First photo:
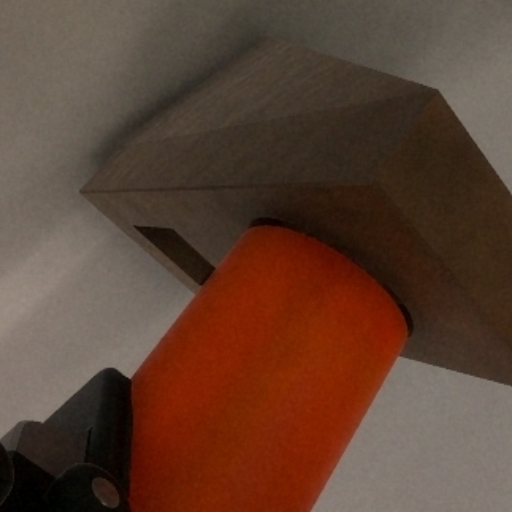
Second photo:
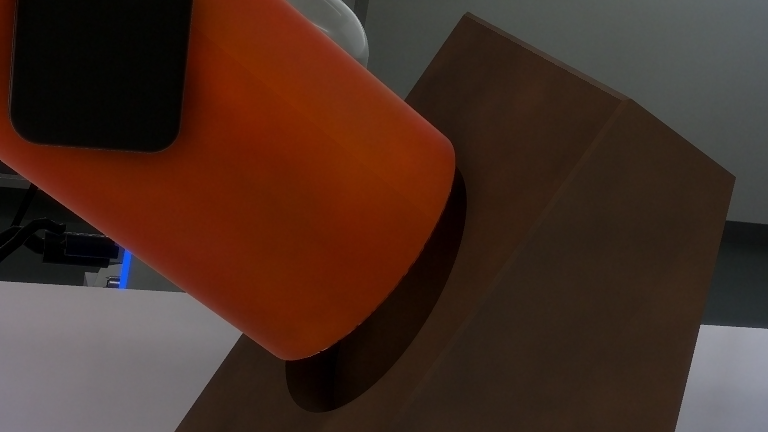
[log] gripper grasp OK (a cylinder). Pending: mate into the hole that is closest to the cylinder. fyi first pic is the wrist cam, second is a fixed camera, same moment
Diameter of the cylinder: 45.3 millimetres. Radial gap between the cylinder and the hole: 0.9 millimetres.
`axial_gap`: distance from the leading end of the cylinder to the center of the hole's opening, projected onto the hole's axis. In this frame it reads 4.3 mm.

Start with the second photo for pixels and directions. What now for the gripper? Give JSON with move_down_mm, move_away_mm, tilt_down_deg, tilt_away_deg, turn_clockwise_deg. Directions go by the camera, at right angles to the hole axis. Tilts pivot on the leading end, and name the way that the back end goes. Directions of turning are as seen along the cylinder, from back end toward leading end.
{"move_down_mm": 4.1, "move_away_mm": -1.7, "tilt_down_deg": 6, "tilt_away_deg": -2, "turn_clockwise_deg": 0}

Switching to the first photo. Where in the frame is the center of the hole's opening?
(328, 281)

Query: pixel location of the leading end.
(321, 291)

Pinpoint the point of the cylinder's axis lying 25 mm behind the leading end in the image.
(262, 380)

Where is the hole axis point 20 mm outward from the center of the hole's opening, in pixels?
(281, 349)

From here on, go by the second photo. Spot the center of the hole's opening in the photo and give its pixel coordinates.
(371, 280)

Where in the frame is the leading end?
(359, 244)

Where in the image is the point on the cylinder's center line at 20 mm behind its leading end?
(266, 172)

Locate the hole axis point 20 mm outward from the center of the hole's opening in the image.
(272, 222)

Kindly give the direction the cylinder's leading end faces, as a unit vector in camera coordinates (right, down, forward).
[0.73, 0.58, 0.37]

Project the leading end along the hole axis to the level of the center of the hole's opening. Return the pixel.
(379, 257)

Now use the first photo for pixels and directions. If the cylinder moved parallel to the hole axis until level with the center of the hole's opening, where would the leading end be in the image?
(331, 276)
